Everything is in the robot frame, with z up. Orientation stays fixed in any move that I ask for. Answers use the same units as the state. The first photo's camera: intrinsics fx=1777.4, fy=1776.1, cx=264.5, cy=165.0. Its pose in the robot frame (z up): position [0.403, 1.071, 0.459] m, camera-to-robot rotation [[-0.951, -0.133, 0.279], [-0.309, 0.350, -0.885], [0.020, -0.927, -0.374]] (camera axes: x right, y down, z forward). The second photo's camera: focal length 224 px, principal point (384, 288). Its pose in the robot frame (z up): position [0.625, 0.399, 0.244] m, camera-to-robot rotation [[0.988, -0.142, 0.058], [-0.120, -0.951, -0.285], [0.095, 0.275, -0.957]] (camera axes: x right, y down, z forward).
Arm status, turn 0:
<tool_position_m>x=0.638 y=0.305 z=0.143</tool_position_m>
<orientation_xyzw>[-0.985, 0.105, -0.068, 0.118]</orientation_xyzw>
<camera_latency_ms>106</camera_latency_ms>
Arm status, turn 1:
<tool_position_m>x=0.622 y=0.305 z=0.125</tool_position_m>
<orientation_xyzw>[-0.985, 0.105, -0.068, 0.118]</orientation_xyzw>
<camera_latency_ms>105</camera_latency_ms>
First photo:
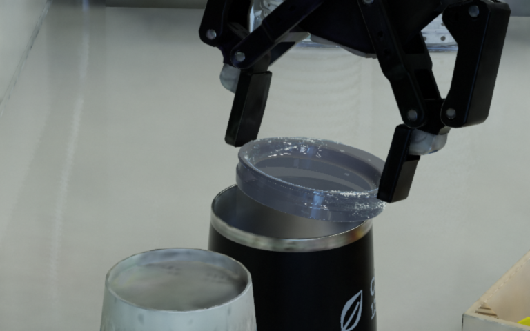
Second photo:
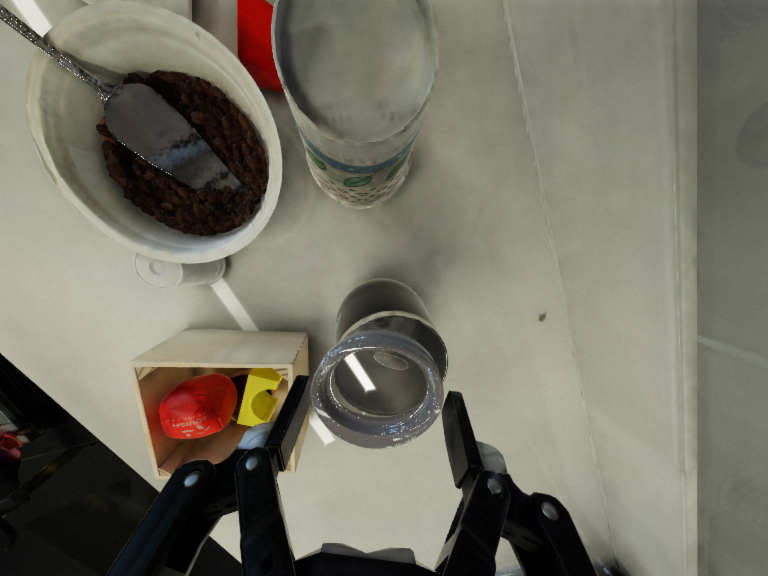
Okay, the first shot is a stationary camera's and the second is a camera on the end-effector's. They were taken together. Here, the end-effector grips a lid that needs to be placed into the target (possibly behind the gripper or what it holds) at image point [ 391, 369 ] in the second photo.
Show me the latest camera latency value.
105 ms
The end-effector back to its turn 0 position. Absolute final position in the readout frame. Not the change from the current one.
x=0.638 y=0.305 z=0.143
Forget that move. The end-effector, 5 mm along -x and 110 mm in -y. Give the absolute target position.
x=0.617 y=0.195 z=0.125
